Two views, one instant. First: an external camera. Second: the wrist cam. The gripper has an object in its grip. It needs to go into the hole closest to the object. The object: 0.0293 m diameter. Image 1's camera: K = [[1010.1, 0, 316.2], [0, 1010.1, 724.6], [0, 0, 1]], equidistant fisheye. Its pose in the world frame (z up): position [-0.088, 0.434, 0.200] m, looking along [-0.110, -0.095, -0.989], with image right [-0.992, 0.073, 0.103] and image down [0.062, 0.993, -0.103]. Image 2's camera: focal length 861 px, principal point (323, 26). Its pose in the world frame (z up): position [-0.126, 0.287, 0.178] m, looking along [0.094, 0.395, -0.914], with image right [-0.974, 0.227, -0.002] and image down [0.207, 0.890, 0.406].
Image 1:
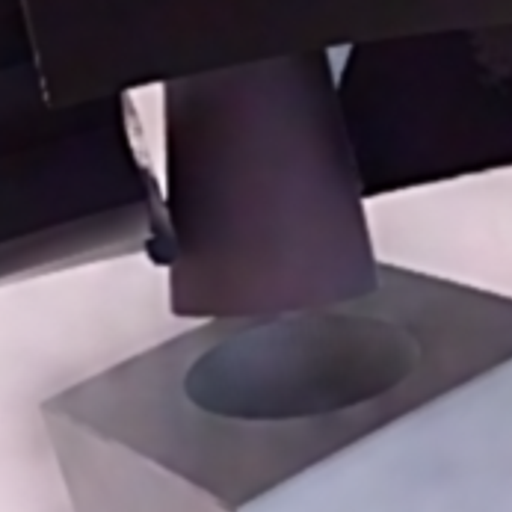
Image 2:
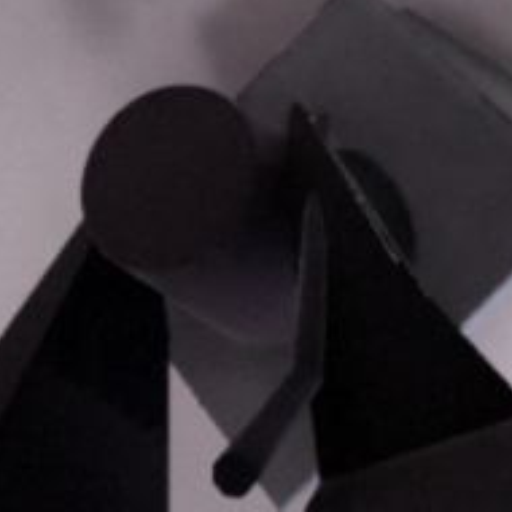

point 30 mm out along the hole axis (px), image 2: (228, 252)
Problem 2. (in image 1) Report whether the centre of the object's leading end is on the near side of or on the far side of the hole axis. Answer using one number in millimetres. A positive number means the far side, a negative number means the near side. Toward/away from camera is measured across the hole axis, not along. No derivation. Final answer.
+1.7
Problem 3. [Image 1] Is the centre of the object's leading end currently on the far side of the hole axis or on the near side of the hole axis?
far side
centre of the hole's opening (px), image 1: (300, 362)
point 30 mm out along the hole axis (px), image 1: (265, 161)
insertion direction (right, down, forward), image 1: [0.14, 0.69, 0.71]
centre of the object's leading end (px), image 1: (275, 295)
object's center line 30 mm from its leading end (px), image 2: (183, 184)
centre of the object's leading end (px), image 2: (272, 238)
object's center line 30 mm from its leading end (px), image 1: (248, 85)
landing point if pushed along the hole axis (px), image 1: (286, 359)
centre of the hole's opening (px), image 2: (309, 247)
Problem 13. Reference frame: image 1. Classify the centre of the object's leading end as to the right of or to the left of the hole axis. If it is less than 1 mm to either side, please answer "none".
left
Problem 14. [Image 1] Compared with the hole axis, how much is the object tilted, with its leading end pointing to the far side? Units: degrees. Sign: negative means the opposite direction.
-11.9
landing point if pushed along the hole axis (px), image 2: (296, 237)
